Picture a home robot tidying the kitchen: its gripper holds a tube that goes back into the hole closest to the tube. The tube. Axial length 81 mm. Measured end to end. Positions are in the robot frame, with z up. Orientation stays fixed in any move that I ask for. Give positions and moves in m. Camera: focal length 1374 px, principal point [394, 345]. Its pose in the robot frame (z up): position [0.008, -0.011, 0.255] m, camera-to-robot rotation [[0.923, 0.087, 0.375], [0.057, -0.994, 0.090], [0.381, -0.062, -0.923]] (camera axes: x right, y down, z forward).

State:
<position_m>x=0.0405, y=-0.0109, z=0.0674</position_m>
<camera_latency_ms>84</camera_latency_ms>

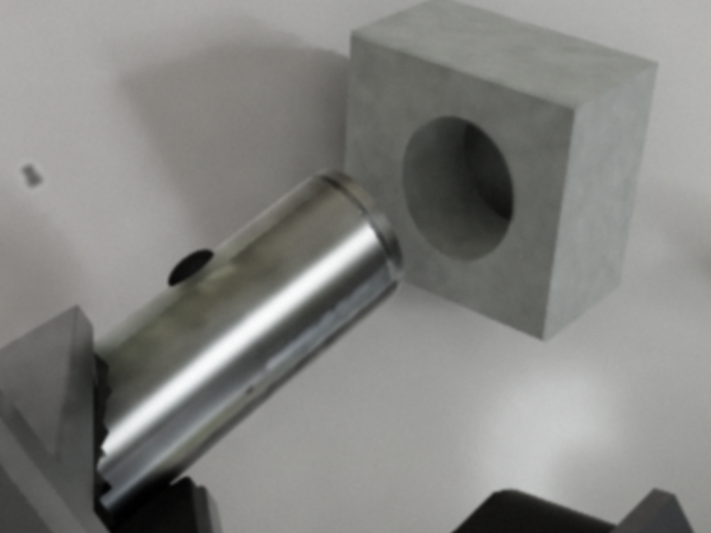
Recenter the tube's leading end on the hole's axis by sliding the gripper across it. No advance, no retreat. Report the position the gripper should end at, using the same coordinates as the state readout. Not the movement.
x=0.0414, y=-0.0123, z=0.0675
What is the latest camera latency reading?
84 ms
